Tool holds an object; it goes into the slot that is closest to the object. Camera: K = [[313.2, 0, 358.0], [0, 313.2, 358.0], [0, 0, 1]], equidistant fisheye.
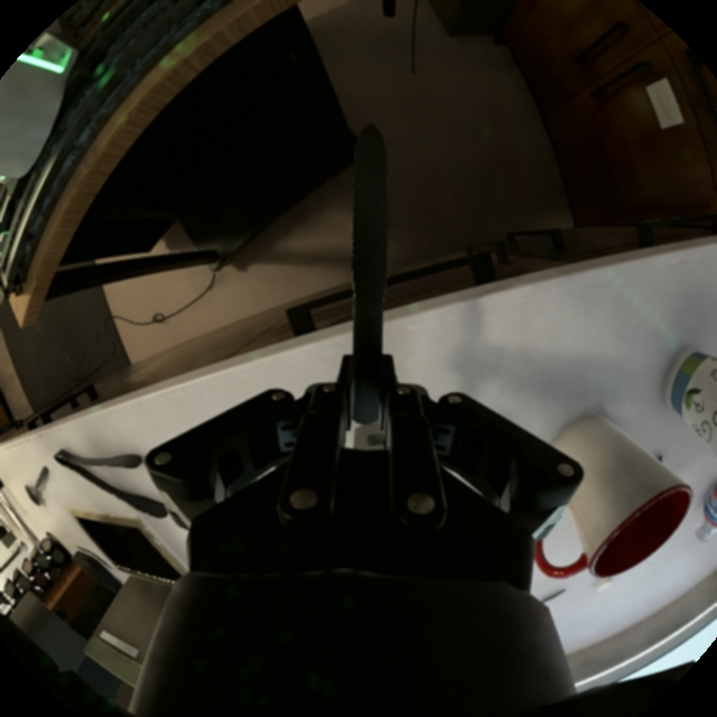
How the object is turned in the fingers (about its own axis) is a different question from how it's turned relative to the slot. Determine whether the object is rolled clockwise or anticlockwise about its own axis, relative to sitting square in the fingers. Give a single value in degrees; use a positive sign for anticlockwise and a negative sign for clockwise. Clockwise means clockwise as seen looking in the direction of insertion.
9
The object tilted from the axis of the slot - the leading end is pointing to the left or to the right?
left
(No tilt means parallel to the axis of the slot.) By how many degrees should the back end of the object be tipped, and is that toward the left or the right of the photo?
12°, toward the left.
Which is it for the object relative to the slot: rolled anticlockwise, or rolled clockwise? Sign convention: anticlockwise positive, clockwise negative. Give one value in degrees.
11
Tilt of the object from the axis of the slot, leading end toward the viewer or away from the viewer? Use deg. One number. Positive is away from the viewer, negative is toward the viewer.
-16
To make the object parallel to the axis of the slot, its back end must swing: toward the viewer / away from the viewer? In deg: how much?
toward, 16 deg
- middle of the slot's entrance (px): (385, 439)
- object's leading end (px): (365, 424)
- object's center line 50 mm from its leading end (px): (368, 334)
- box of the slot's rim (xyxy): [366, 432, 403, 446]
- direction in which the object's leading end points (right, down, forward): [-0.02, 0.96, 0.29]
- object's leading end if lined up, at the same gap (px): (382, 422)
